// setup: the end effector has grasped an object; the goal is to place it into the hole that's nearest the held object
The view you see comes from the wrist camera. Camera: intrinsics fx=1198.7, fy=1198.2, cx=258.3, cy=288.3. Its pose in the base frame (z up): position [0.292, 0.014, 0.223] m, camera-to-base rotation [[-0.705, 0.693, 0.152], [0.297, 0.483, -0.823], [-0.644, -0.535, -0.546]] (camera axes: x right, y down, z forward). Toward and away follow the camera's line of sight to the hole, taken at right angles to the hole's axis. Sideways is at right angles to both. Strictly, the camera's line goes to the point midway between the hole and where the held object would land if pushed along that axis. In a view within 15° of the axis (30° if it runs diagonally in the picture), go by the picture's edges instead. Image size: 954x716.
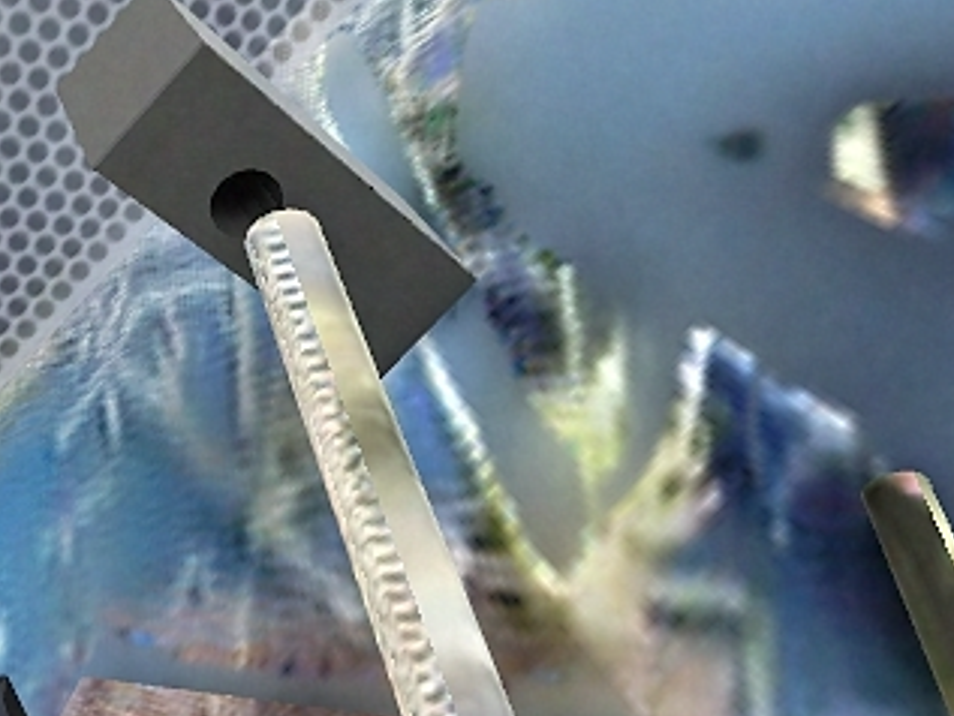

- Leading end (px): [282, 236]
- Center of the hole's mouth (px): [246, 204]
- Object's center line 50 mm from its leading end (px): [343, 403]
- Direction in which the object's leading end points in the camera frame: [-0.24, -0.72, 0.65]
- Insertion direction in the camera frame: [-0.30, -0.48, 0.82]
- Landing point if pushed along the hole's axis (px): [252, 194]
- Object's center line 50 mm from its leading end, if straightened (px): [360, 348]

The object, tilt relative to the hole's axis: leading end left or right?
Right

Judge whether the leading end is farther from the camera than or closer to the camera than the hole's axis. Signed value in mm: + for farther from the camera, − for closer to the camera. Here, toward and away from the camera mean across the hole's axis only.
-1.3

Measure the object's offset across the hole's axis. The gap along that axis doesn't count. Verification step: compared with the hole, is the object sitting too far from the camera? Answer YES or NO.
NO

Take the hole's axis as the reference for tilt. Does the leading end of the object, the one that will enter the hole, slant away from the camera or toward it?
toward

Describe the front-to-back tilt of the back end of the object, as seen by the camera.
Leaning away from the camera

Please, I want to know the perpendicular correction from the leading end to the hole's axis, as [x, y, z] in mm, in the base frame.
[2.9, 0.0, -0.8]

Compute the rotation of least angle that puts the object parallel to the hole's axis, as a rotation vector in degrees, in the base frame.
[11, 0, 13]
